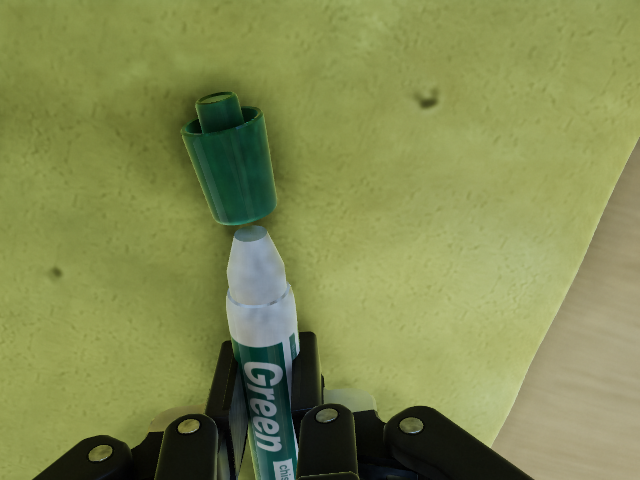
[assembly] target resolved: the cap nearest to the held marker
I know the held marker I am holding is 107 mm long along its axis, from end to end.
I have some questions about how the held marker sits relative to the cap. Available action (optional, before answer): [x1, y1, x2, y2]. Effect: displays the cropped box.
[140, 180, 360, 400]
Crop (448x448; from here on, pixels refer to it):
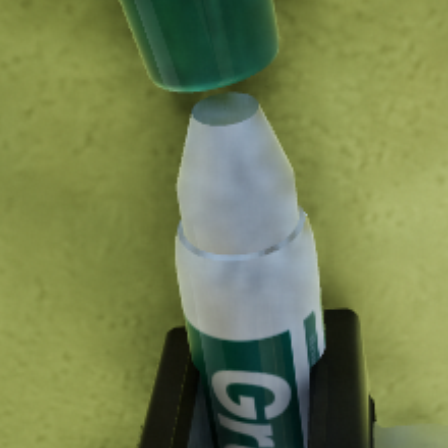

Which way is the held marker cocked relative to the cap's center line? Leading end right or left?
right

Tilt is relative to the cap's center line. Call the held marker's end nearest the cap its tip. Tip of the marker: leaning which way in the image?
Right

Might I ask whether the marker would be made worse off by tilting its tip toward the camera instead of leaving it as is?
Yes

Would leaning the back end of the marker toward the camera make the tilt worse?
No

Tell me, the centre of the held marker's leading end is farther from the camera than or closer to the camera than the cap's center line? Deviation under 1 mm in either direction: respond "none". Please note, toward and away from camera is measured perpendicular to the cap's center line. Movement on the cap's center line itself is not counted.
closer

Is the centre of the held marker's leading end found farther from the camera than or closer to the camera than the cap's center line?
closer
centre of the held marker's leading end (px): x=225, y=108
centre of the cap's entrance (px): x=215, y=61
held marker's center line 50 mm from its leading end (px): x=269, y=423
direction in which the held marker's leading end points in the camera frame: [-0.07, -0.86, -0.50]
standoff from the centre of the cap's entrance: 4.7 mm
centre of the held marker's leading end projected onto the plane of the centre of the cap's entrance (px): x=215, y=73
